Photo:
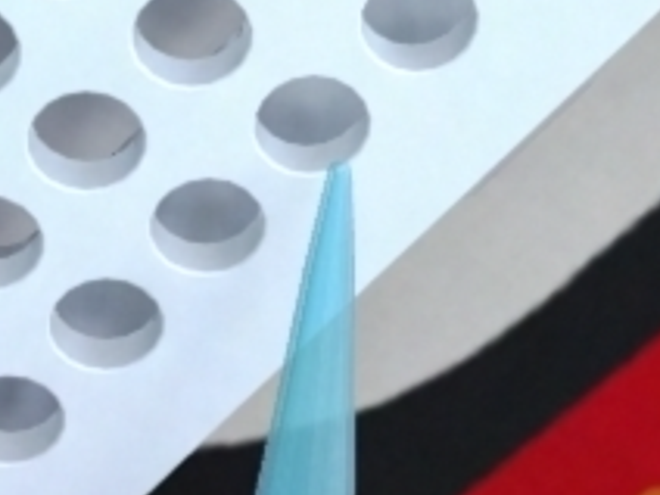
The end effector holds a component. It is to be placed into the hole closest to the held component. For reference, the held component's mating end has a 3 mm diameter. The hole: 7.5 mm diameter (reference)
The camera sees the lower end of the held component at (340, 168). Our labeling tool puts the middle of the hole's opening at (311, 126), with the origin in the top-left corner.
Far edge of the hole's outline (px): (316, 174)
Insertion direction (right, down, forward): [-0.15, -0.46, 0.87]
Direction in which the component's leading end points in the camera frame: [0.00, -0.65, 0.76]
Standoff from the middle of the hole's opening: 7.1 mm
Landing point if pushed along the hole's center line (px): (334, 112)

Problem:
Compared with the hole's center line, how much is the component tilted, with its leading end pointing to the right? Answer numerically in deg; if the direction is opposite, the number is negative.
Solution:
9

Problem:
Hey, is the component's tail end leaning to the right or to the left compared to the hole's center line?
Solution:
Left

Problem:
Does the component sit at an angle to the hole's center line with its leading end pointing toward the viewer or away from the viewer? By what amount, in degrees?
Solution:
Toward, 12°

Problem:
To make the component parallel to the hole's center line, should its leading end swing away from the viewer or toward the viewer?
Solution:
Away

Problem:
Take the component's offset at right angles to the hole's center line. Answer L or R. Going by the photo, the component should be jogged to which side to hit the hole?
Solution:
L

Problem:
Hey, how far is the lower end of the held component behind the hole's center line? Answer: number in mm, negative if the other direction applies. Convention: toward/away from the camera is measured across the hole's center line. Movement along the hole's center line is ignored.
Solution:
-0.9
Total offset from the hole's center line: 1.9 mm
